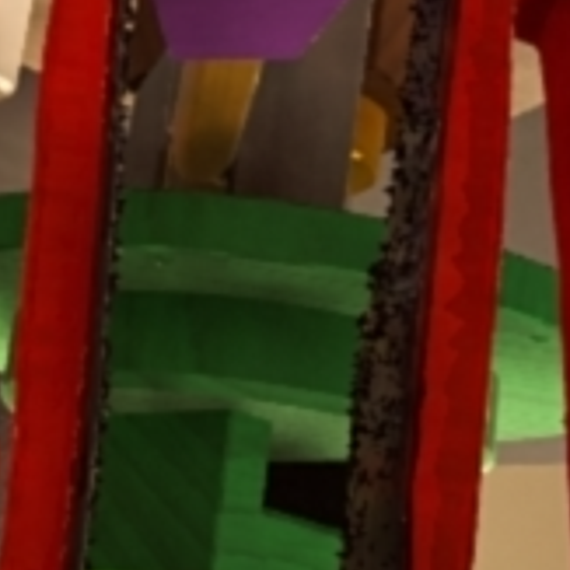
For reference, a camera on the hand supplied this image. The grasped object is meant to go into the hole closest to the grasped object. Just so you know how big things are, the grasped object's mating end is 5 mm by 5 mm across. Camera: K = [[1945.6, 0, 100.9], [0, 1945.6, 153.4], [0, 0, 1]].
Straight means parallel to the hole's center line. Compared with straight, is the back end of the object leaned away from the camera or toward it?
Toward the camera
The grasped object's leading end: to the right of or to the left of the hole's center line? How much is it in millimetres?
0.2 mm right
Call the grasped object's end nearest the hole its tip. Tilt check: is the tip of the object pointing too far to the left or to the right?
left
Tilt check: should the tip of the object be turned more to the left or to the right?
right
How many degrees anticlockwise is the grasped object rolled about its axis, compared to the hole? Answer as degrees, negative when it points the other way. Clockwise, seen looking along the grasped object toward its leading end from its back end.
10.5
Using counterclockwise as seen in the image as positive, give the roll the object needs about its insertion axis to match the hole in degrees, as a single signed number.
-10.5
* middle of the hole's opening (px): (196, 167)
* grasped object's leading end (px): (198, 156)
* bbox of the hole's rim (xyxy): [158, 131, 234, 203]
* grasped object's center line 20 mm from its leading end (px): (217, 83)
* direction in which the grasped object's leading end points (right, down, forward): [-0.02, 0.28, 0.96]
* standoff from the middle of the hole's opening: 3.6 mm
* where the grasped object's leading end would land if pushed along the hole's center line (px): (199, 169)
